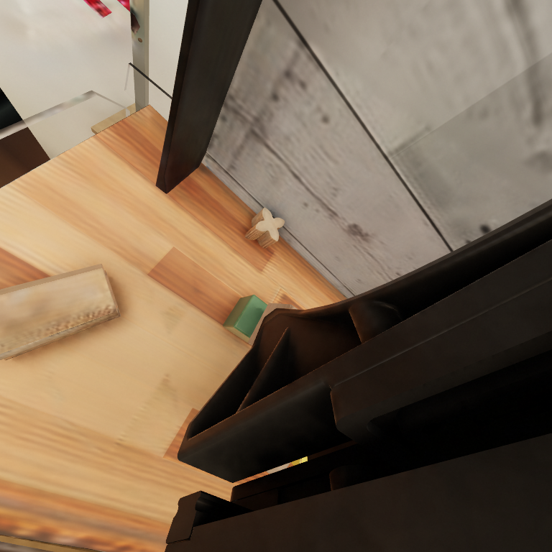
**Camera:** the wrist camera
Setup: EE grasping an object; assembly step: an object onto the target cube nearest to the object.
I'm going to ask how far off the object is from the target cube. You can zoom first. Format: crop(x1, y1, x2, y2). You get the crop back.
crop(210, 290, 330, 410)
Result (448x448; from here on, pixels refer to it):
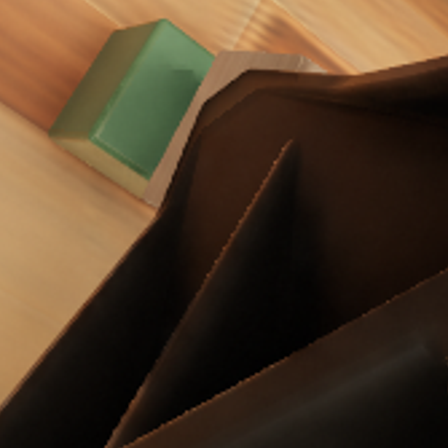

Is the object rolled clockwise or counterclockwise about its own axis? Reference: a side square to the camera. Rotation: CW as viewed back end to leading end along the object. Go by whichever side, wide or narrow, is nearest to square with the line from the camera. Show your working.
Across its leading end, its midline runs from (206, 234) to (279, 87)
Square to the camera, that would run from (219, 239) to (268, 81)
So it's rolled about 10° clockwise
Answer: Clockwise

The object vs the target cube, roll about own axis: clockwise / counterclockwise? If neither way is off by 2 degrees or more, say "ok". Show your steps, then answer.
Across its leading end, its midline runs from (206, 234) to (279, 87)
Matched to the target cube, that would run from (202, 231) to (284, 90)
So it's rolled about 4° counterclockwise
Answer: Counterclockwise

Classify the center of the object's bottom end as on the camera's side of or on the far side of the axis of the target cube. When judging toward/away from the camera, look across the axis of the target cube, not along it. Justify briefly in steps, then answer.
Leading end at (244, 158), target cube at (180, 112)
Gap along the axis ≈ 21.1 mm
Pushed straight on, it lands at (192, 153)
Its miss has a component of 14.4 px away from the camera
Scale that way ≈ 4.33 px/mm
Offset = 14.4 / 4.33 = 3.3 mm
Answer: Far side

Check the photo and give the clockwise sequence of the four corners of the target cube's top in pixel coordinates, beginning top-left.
(164, 14), (262, 89), (197, 213), (86, 139)

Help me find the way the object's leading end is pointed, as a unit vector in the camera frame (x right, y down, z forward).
[-0.47, 0.08, 0.88]
